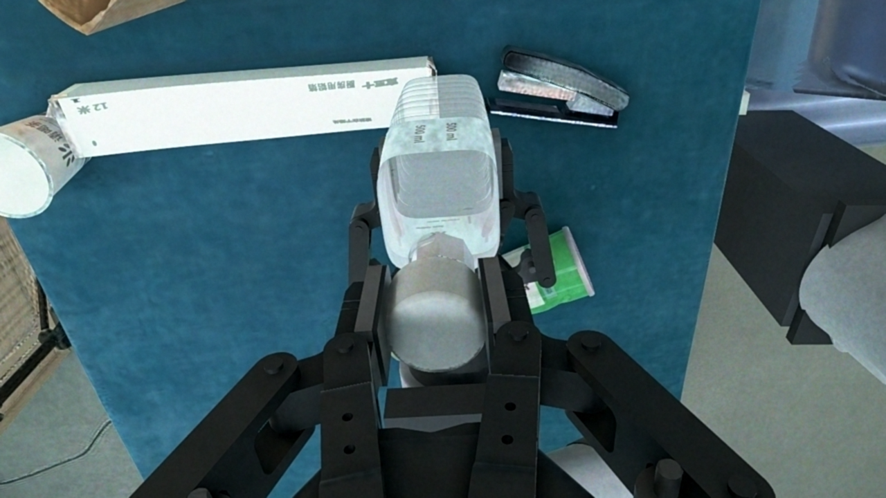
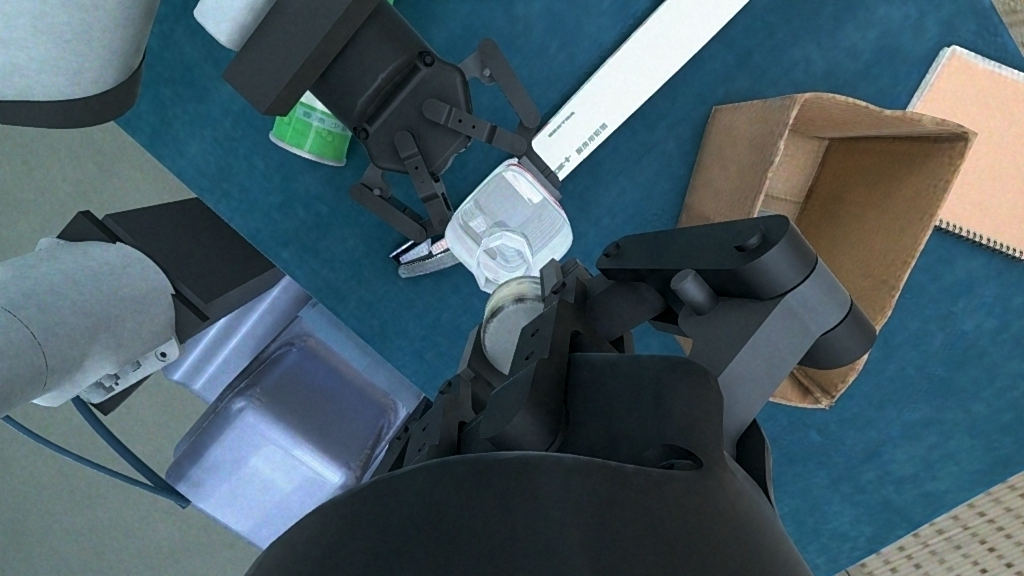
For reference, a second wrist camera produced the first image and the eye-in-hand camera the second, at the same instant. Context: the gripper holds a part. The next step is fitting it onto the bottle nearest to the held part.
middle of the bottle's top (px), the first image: (442, 283)
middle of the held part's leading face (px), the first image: (435, 296)
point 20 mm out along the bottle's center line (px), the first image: (441, 314)
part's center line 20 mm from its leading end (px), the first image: (435, 334)
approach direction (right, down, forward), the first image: [0.01, -0.51, 0.86]
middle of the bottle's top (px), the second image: (502, 269)
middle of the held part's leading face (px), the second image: (527, 315)
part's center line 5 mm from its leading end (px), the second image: (527, 321)
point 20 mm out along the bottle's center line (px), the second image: (500, 283)
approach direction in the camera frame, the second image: [0.02, -0.32, 0.95]
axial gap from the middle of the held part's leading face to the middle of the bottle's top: 0.0287 m
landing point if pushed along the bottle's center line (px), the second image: (526, 291)
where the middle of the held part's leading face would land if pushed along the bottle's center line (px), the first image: (437, 252)
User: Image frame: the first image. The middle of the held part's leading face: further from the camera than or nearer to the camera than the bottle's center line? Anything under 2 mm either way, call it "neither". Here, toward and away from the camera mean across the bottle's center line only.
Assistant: nearer
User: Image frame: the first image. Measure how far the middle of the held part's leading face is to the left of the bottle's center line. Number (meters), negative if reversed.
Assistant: 0.0022
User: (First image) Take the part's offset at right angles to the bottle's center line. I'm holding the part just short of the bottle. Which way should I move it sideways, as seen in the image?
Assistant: Right.
